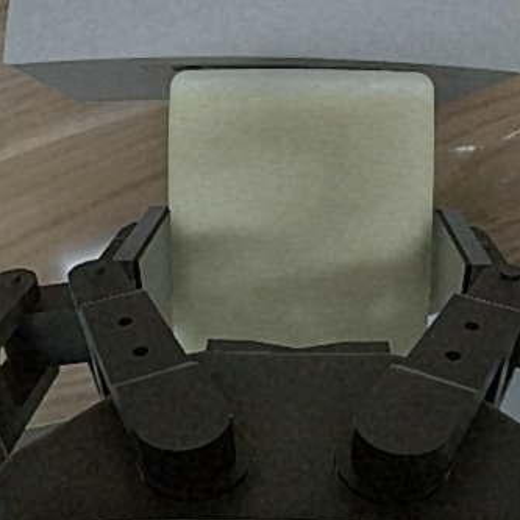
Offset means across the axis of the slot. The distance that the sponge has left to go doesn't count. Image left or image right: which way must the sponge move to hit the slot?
Image left

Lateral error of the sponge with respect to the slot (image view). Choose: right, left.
Right

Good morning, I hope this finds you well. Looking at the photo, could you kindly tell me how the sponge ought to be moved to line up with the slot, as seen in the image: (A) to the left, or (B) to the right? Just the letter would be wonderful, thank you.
A

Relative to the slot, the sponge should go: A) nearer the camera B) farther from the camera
B

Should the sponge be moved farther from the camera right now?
Yes
